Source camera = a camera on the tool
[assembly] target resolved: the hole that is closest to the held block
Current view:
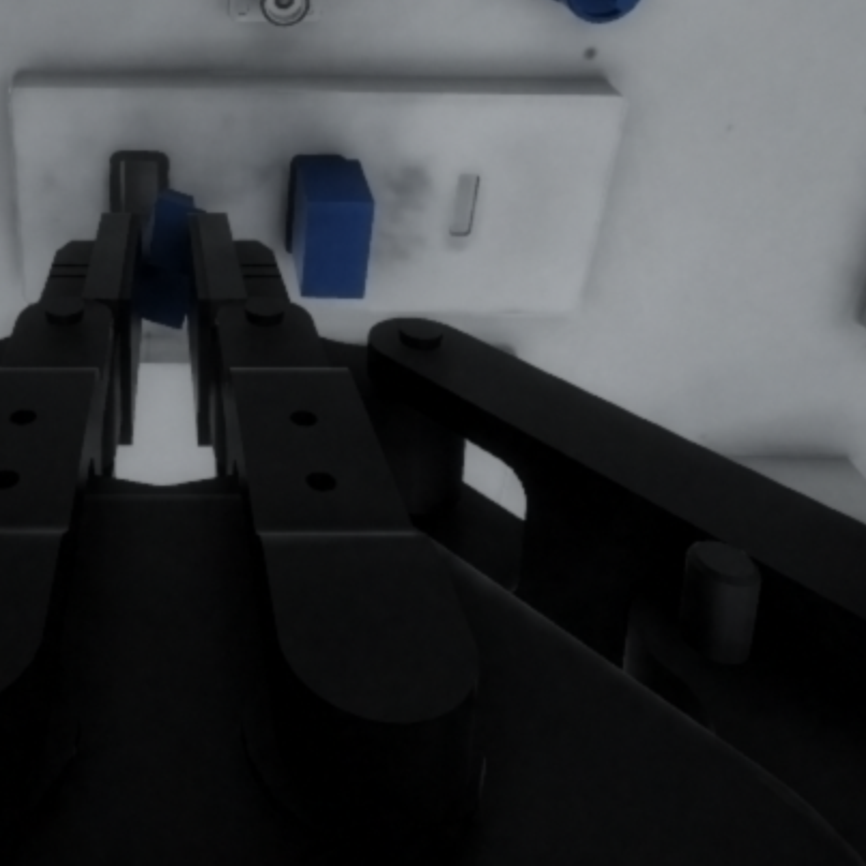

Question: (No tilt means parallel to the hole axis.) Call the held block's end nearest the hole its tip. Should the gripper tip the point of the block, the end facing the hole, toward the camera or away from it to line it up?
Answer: Toward the camera
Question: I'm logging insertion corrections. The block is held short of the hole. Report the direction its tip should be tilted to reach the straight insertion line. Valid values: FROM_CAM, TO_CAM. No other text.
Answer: TO_CAM
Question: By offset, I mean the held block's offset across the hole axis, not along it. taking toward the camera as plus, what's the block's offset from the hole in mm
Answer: -2 mm
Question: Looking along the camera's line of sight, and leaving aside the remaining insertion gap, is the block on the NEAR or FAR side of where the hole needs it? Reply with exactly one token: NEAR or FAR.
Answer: FAR
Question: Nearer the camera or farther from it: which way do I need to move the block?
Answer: Nearer the camera.
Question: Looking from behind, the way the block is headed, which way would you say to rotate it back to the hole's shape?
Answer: Counterclockwise.
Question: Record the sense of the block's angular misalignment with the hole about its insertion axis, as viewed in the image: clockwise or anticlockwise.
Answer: clockwise
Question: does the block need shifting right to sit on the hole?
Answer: no
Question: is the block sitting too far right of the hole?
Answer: yes
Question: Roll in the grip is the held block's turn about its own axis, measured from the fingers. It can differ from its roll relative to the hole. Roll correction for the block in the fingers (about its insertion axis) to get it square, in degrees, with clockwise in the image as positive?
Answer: -18°
